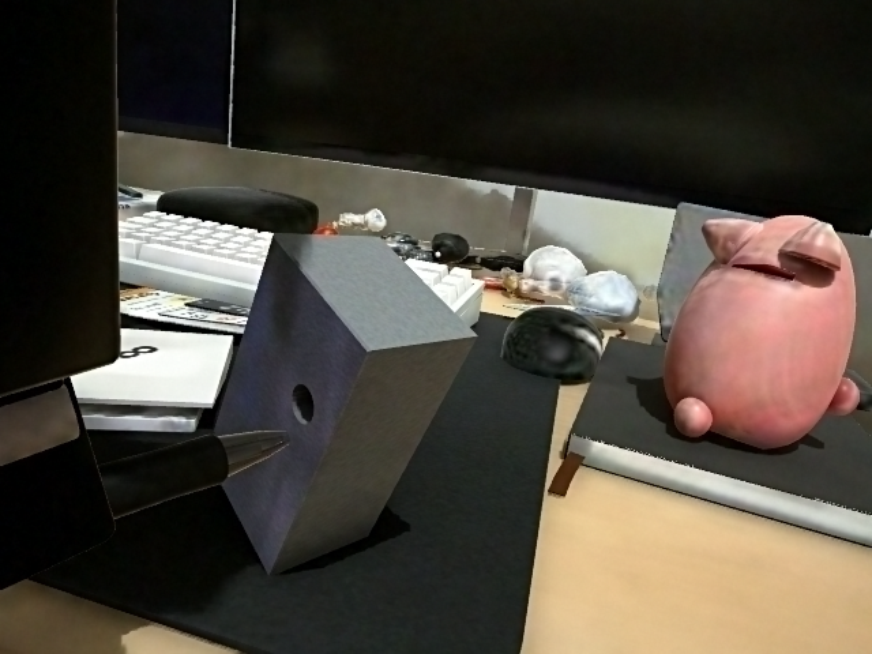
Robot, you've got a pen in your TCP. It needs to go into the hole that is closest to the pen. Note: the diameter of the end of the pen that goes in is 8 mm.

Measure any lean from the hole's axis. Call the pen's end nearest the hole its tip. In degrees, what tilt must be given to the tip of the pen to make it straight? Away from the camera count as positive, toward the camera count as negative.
+3°

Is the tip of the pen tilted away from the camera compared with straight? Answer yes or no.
no

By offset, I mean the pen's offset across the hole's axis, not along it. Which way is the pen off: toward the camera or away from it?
Away from the camera, 7.3 mm.

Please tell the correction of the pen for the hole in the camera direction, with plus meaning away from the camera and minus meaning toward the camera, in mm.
-7.3 mm

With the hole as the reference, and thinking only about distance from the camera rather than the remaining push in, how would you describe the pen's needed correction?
Closer to the camera

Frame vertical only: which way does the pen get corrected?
Toward the top

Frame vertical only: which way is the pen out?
Toward the bottom

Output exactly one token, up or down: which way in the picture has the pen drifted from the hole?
down

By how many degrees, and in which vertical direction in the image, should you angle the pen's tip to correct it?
3° down

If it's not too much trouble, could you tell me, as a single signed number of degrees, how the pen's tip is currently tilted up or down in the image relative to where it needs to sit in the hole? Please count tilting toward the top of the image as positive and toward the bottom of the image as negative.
+3°

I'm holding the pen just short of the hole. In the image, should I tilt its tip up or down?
Down
